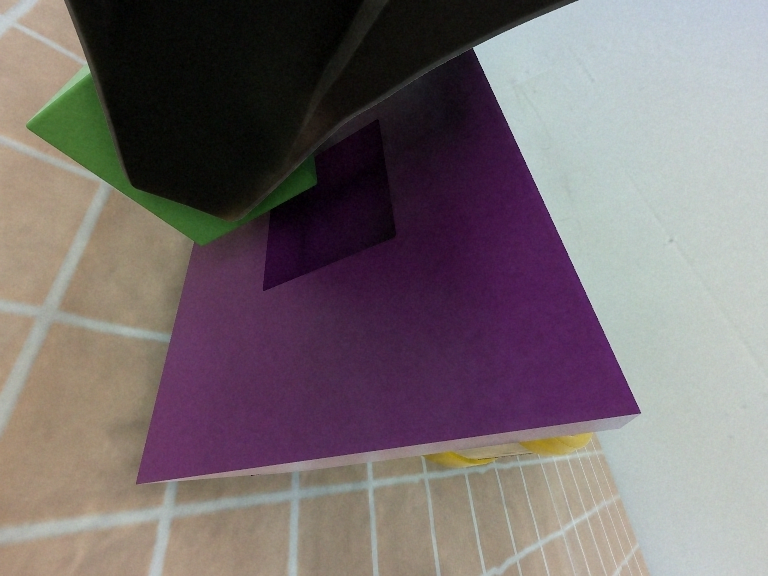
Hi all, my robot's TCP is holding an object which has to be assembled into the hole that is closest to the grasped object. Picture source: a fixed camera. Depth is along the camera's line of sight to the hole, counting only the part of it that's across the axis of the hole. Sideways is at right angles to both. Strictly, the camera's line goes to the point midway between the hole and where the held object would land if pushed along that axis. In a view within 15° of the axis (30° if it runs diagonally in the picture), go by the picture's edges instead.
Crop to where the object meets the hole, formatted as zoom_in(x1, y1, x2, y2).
zoom_in(120, 50, 440, 370)
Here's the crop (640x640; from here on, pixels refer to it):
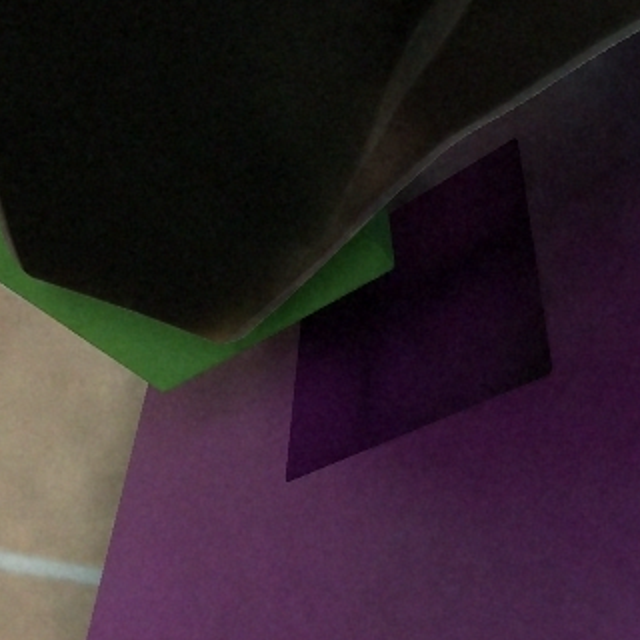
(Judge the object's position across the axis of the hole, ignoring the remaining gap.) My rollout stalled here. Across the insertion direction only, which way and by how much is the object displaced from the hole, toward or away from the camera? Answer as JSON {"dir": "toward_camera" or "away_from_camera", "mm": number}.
{"dir": "away_from_camera", "mm": 20}
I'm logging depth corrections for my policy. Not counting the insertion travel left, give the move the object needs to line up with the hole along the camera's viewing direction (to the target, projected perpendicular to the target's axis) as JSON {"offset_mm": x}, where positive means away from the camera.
{"offset_mm": -20}
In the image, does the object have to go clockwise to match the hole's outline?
Yes.
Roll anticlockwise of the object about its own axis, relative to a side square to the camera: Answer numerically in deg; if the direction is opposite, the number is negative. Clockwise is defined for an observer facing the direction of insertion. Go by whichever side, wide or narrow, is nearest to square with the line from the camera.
-24
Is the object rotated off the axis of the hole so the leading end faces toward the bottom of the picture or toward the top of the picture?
Down
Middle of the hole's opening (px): (403, 306)
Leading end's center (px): (280, 252)
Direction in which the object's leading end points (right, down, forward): [0.42, 0.49, 0.77]
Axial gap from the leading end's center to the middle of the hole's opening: 6 mm
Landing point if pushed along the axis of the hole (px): (316, 282)
